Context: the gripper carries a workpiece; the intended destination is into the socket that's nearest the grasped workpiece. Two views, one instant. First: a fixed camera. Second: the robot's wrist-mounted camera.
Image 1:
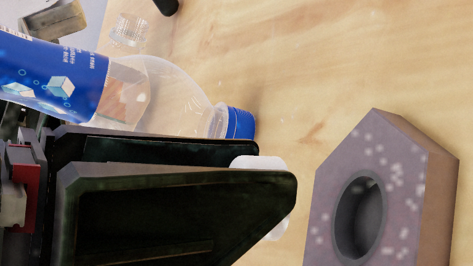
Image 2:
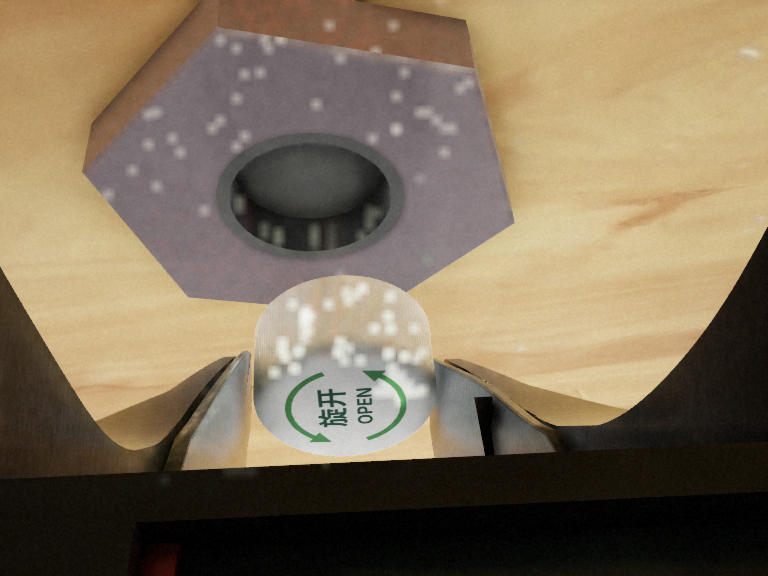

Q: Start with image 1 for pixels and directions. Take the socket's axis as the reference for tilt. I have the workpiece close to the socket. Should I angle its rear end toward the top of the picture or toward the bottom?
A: Top
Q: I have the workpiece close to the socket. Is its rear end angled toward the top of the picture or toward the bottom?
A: Bottom
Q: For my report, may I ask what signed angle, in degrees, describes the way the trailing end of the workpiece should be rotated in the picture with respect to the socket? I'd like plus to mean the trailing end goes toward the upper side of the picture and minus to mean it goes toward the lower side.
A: +10°
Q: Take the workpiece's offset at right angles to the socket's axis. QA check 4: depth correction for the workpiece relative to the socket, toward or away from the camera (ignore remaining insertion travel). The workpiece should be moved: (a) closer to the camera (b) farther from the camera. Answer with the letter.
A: a
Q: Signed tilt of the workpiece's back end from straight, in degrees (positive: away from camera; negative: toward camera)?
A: +2°
